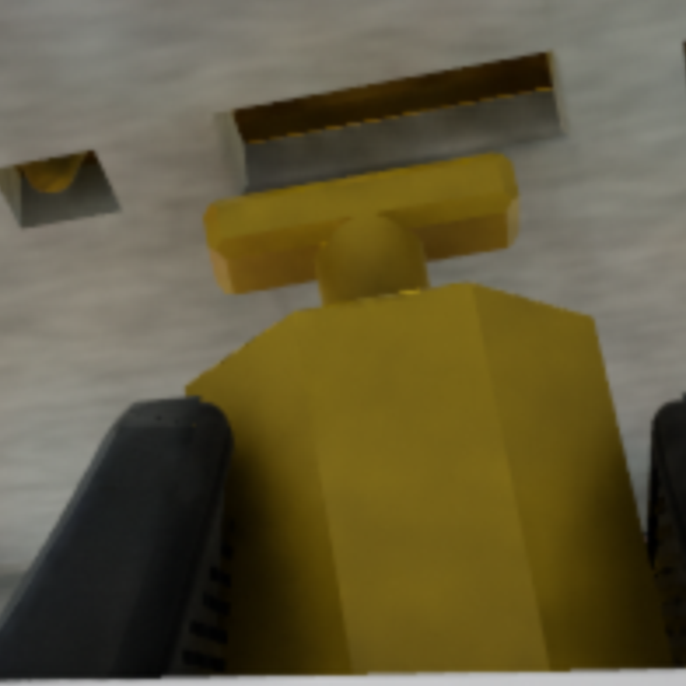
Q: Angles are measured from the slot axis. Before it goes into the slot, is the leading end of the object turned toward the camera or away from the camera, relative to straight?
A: toward
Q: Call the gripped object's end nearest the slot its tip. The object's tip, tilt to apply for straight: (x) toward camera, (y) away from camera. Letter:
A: y
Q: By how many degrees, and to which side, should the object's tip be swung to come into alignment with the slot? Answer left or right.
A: 4 degrees, right
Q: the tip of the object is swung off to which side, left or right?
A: left
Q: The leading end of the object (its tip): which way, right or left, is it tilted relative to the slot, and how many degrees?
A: Left, 4°
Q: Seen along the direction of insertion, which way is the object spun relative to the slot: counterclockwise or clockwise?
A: It's spun clockwise.
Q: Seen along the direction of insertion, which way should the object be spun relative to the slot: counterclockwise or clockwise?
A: It should be spun counterclockwise.
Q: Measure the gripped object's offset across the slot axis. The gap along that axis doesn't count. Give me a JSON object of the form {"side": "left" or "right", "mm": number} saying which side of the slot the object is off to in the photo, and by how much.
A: {"side": "left", "mm": 2.8}
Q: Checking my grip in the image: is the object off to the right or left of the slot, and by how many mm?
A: Left, 2.8 mm
